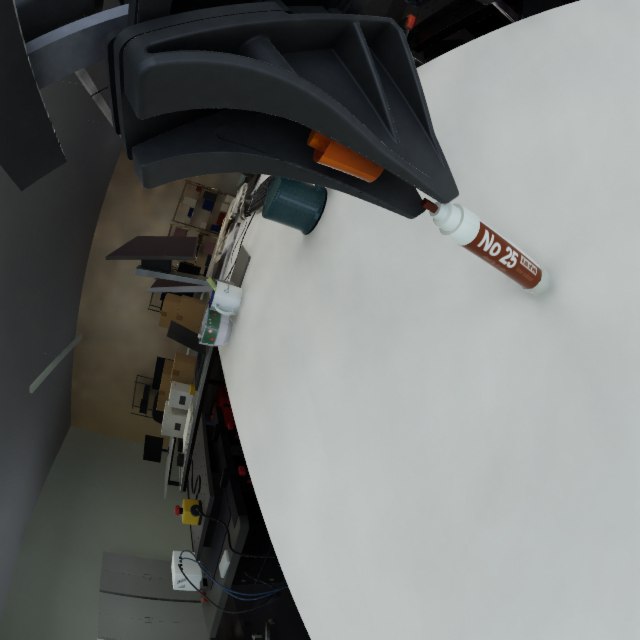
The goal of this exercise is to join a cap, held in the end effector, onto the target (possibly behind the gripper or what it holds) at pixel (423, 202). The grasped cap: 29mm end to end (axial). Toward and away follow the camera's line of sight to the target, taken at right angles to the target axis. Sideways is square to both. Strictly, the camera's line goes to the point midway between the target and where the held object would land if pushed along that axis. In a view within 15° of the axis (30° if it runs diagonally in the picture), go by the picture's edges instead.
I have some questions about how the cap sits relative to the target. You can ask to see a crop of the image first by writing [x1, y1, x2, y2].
[310, 80, 510, 280]
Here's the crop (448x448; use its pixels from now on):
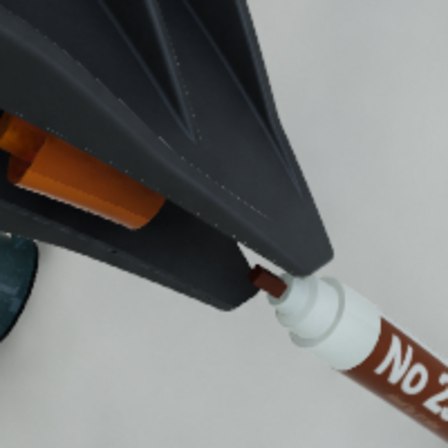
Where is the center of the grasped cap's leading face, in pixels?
(150, 192)
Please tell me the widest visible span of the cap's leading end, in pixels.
83
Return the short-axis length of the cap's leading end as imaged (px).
35
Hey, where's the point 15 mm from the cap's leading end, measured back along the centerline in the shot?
(77, 154)
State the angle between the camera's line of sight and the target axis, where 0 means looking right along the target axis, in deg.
56
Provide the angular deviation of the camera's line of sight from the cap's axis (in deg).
66
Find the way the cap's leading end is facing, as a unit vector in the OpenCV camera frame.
[0.88, 0.24, 0.42]
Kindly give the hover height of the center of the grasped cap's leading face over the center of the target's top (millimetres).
28.3
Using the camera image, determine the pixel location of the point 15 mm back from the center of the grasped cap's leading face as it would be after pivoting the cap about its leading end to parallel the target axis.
(77, 154)
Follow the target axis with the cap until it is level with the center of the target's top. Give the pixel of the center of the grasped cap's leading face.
(265, 259)
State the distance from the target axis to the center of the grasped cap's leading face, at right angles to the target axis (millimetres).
3.7
